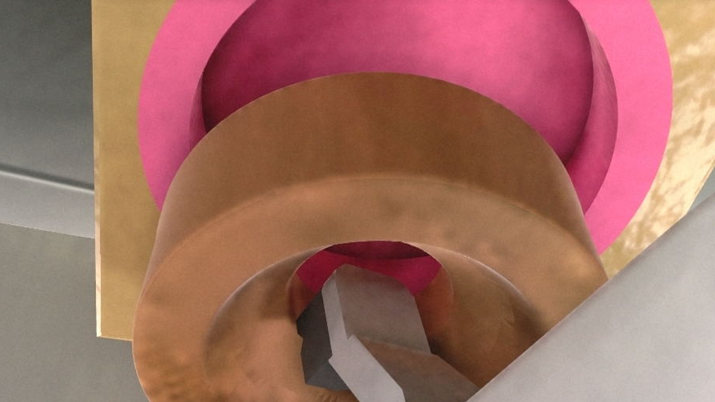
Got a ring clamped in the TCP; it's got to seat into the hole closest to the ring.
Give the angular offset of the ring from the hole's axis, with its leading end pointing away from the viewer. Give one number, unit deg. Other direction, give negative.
-1

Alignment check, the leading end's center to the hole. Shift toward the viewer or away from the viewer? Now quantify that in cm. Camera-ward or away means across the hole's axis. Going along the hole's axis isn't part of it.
1.06 cm toward

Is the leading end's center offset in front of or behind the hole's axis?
Behind

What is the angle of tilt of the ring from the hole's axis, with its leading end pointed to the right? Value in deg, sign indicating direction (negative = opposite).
0

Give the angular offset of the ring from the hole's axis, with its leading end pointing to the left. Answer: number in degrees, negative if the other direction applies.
0

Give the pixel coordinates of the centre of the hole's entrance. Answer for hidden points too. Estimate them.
[400, 157]

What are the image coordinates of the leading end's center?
[367, 253]

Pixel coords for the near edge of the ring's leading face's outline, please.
[347, 69]

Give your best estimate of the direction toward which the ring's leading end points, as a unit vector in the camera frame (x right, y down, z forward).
[0.01, -0.63, 0.77]

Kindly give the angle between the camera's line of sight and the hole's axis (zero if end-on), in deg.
33

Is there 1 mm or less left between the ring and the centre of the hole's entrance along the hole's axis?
No

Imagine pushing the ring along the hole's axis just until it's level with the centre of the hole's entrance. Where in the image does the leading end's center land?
[364, 202]
